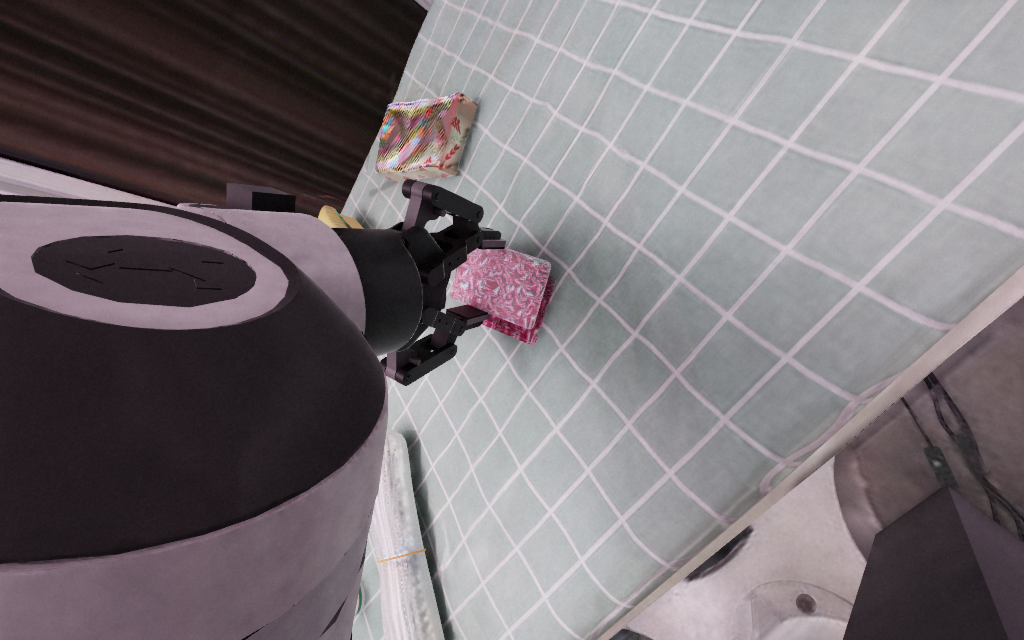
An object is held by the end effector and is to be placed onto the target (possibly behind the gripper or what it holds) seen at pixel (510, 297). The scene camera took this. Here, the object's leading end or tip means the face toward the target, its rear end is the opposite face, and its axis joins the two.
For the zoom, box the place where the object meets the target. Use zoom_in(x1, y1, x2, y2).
zoom_in(420, 210, 580, 370)
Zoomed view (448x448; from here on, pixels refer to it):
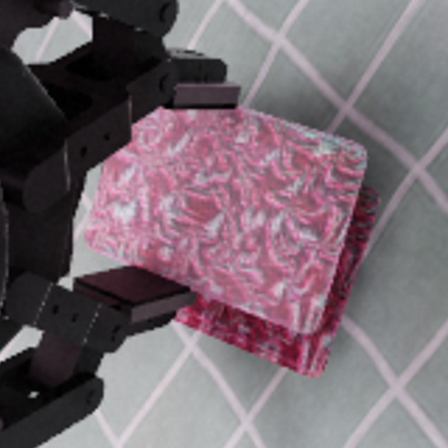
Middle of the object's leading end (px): (208,233)
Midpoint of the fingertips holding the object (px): (187,188)
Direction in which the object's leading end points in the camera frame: [0.47, -0.03, 0.88]
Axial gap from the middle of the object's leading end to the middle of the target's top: 19.4 mm
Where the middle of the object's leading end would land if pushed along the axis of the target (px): (252,245)
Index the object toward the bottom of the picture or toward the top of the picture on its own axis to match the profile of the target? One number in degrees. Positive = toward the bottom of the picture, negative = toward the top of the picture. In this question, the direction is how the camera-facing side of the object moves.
0
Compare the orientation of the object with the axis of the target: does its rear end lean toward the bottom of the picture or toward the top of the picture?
Down
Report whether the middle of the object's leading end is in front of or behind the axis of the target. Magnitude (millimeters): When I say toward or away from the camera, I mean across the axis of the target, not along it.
In front, 0.4 mm
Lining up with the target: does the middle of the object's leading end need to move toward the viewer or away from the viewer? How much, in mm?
Away, 0.4 mm
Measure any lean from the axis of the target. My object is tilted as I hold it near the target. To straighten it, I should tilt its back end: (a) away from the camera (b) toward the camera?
a
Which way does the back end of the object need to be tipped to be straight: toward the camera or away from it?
The back end needs to be tipped away from the camera.
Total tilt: 18 degrees
